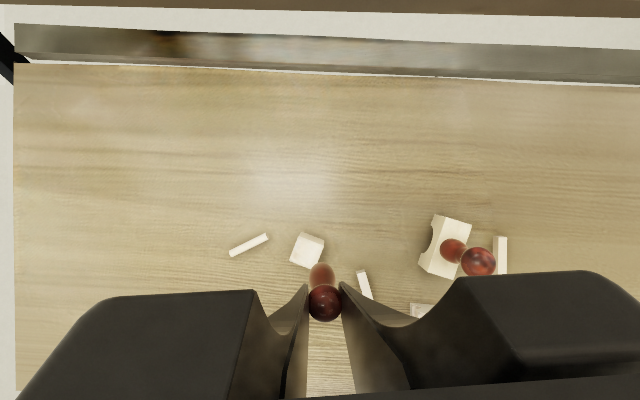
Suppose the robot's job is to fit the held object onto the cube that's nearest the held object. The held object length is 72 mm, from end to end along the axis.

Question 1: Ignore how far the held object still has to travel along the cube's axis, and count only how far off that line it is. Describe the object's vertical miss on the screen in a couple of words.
Too far up

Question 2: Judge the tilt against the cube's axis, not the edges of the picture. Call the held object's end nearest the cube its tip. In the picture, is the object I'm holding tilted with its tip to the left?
Yes

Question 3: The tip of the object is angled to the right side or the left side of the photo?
It is angled to the left side.

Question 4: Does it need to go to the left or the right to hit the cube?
left

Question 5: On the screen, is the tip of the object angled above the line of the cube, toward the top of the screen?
No

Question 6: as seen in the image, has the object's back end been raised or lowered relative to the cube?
it's been raised.

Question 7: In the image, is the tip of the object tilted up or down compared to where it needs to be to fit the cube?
down
